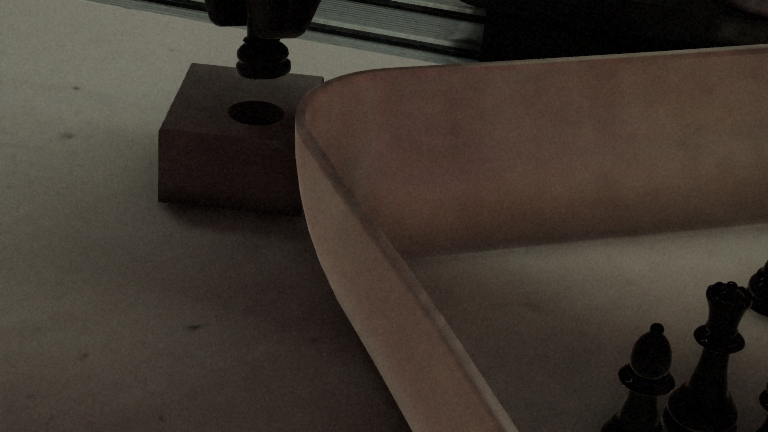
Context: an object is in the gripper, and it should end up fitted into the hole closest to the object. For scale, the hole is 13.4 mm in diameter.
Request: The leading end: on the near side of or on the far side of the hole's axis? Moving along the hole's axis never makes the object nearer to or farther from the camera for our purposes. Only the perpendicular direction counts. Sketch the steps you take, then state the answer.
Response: Leading end at [263, 71], hole at [256, 112]
Gap along the axis ≈ 9.9 mm
Pushed straight in, it lands at [262, 110]
Its miss has a component of 2.8 px to the far side
Scale that way ≈ 1.83 px/mm
Offset = 2.8 / 1.83 = 1.5 mm
Answer: far side

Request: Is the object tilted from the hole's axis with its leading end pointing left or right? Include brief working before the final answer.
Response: Leading end at [263, 71]
10 mm back along its center line: [261, 30]
If it were straight, that would be at [265, 31]
The difference has a component of 4.3 px left
At about 4.39 px/mm, that's 4.3 / 4.39 = 1.0 mm
Its top leans asin(1.0 / 10) = 6° that way, so its leading end points right
Answer: right

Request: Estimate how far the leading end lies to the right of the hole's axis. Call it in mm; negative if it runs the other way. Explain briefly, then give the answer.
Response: Leading end at [263, 71], hole at [256, 112]
Gap along the axis ≈ 9.9 mm
Pushed straight in, it lands at [262, 110]
Its miss has a component of 5.7 px right
Scale that way ≈ 4.28 px/mm
Offset = 5.7 / 4.28 = 1.3 mm
Answer: +1.3

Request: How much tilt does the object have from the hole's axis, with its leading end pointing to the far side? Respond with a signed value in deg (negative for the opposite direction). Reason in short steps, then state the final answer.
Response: If it were straight, the object would be seen about 66° from end-on
It's seen about 72° from end-on
Its top leans 72 - 66 = 6° to the far side, so its leading end points to the near side
Answer: -6
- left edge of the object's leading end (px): [236, 72]
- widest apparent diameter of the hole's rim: 57 px
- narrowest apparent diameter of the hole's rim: 25 px
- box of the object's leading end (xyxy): [236, 63, 291, 80]
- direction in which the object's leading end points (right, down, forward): [0.02, 0.91, 0.41]
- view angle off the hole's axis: 65°
